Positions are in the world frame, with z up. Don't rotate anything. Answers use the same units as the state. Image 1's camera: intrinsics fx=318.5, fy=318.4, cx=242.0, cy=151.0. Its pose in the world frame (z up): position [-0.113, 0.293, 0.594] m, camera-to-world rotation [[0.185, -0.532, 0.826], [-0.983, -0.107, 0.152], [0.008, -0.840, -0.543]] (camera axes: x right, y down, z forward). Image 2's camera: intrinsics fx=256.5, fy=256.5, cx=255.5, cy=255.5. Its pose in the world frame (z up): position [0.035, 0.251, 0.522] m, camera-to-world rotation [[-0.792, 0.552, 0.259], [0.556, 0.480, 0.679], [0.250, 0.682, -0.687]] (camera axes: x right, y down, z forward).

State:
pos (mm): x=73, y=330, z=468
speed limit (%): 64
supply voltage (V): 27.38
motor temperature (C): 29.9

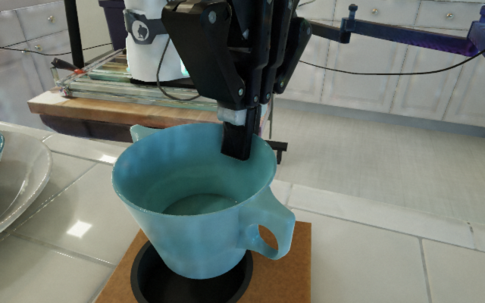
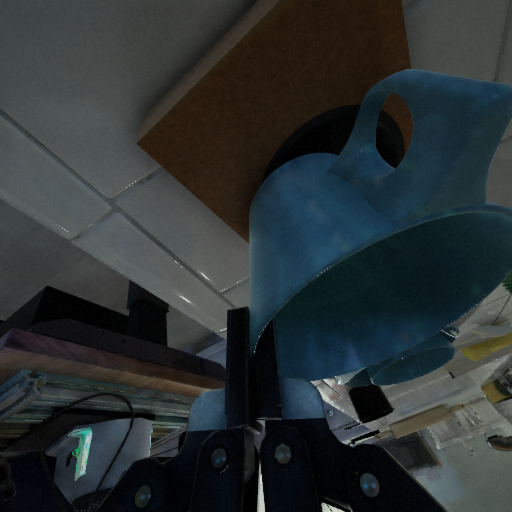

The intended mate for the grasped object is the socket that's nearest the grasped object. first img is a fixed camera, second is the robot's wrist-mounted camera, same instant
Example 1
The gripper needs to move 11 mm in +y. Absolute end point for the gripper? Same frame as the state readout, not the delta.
x=73, y=341, z=468
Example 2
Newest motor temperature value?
29.9 C
